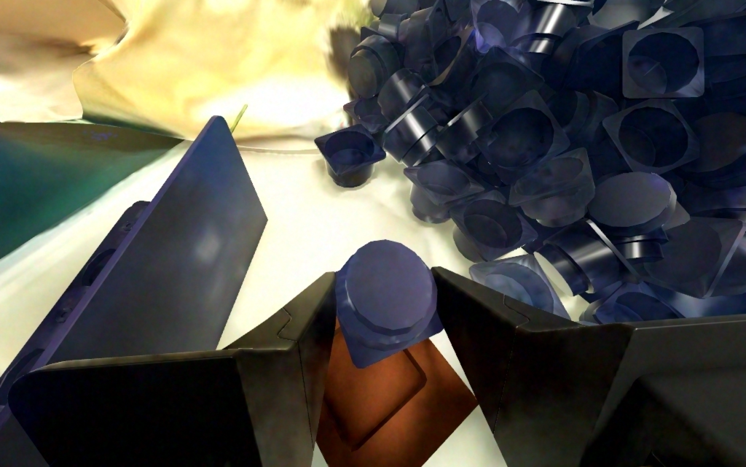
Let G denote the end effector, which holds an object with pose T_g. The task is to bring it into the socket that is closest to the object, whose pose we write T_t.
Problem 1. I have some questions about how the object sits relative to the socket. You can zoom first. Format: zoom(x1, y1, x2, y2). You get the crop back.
zoom(60, 17, 510, 467)
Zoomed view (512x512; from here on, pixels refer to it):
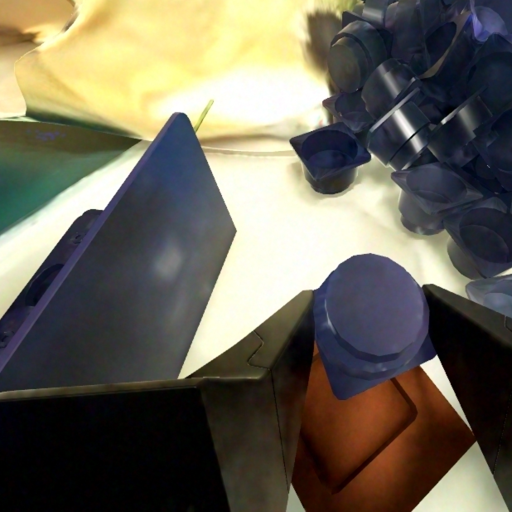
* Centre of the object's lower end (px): (367,324)
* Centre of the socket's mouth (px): (344,400)
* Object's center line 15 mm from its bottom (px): (370,313)
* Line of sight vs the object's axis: 16 degrees
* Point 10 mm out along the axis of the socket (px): (345,399)
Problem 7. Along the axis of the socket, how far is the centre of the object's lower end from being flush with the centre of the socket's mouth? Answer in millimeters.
Can't tell exactly when looking along the axis: roughly 3 to 17 mm. A look from the side would settle it.
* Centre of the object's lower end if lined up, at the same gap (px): (345,399)
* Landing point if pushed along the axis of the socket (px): (365,333)
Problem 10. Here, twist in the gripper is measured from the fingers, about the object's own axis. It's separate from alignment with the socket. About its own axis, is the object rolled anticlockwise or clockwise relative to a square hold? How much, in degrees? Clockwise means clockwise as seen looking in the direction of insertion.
Anticlockwise, 19 degrees
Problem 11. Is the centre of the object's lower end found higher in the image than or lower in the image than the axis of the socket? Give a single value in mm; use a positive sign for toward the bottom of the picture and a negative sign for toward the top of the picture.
-27
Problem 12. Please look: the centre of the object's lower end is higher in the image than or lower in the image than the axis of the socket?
Higher
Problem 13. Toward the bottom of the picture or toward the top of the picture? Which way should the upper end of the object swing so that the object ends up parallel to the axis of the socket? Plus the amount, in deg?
Down, 1 degree
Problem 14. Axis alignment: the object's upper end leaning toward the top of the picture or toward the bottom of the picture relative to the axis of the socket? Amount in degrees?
Up, 1 degree
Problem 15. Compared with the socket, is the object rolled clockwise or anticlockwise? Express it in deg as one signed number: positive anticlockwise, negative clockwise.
-14
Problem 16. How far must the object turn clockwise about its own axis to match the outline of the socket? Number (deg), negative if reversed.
-14
